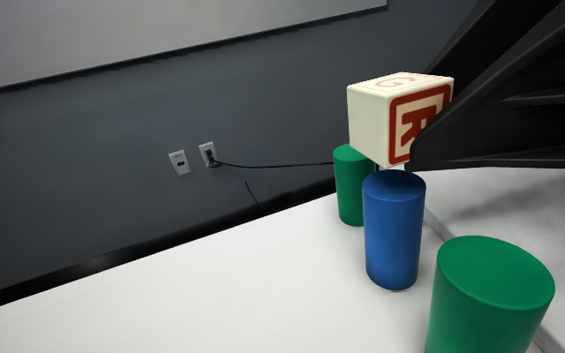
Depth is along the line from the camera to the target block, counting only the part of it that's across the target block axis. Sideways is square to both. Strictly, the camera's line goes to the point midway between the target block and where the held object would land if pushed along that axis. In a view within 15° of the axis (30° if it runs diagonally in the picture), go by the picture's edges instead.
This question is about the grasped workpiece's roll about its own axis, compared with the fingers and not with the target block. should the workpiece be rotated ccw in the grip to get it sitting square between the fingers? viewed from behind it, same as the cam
no
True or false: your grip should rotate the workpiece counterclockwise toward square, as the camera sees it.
False
